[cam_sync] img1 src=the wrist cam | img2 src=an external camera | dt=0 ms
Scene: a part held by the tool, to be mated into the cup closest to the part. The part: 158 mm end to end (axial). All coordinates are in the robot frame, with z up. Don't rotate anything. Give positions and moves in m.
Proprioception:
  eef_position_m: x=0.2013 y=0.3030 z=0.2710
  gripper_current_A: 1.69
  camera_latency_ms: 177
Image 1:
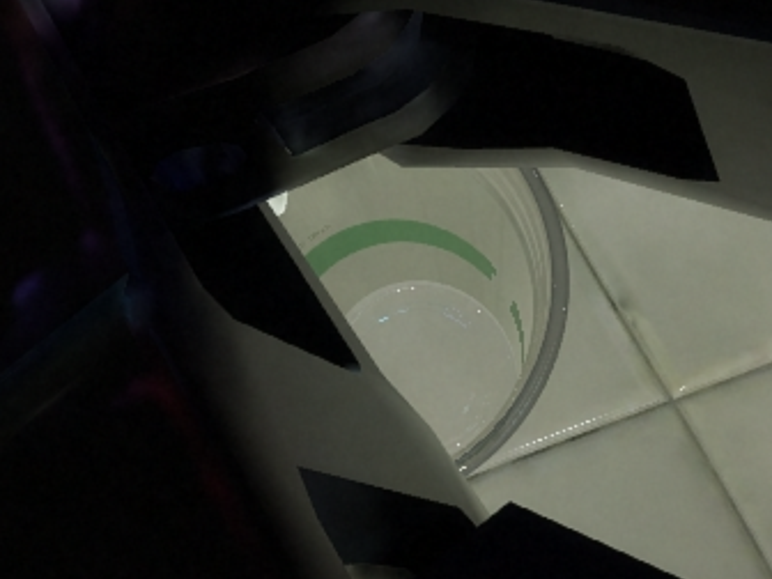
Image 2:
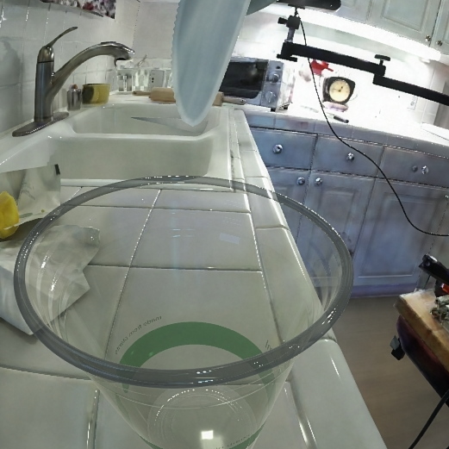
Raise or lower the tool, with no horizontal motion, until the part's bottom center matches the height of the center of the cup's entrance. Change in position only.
x=0.0000 y=0.0000 z=-0.0292

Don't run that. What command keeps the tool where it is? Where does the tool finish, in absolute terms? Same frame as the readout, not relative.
x=0.2013 y=0.3030 z=0.2710
